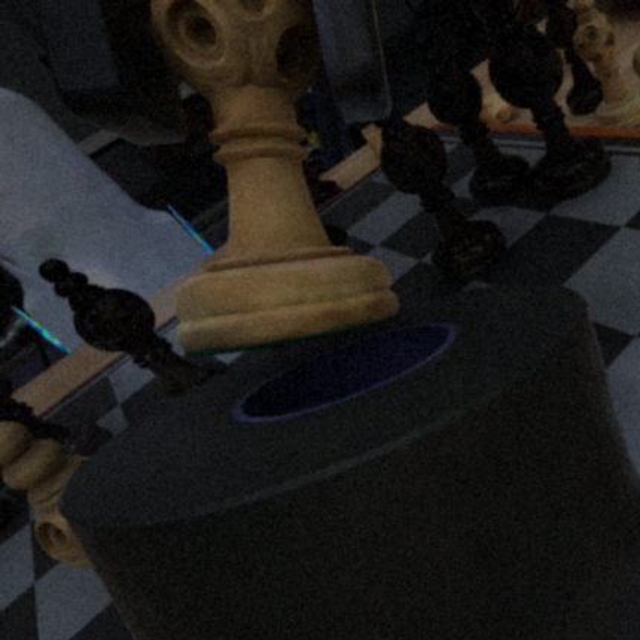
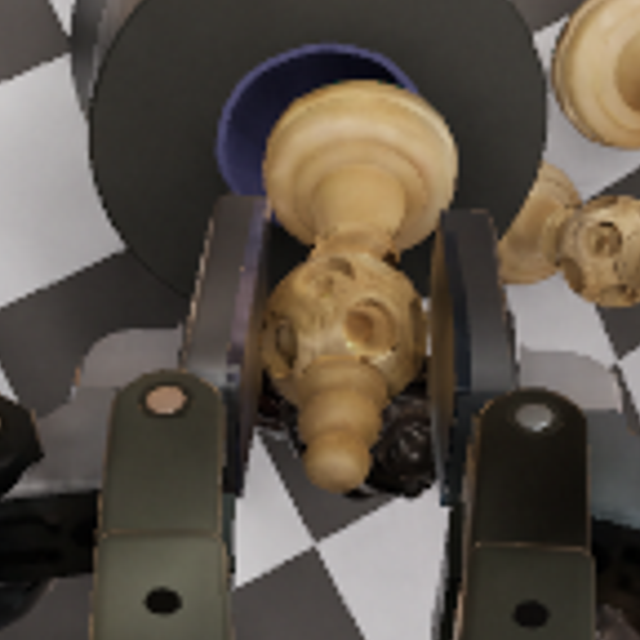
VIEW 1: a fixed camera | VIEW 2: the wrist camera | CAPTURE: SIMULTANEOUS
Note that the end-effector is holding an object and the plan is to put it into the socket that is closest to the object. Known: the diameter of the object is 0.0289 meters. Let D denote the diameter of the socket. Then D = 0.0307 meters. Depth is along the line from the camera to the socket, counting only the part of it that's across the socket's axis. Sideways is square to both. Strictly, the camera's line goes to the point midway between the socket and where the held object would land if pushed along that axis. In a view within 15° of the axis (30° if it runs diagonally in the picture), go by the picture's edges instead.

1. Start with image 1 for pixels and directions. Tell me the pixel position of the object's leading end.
(297, 334)
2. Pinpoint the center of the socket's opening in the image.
(350, 365)
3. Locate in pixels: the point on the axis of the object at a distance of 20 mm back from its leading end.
(269, 194)
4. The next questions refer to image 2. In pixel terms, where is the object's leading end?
(360, 156)
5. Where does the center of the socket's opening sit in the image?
(322, 139)
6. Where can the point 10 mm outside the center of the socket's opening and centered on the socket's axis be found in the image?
(330, 168)
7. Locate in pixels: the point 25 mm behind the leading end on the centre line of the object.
(355, 255)
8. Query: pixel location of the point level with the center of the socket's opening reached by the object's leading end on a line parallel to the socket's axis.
(354, 136)
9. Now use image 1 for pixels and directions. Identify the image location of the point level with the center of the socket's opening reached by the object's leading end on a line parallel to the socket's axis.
(316, 378)
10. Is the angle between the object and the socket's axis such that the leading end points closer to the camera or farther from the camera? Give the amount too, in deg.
5° closer
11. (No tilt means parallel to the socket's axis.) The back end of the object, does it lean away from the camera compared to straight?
Yes
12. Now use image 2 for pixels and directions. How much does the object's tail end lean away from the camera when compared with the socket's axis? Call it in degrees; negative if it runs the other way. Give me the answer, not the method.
4
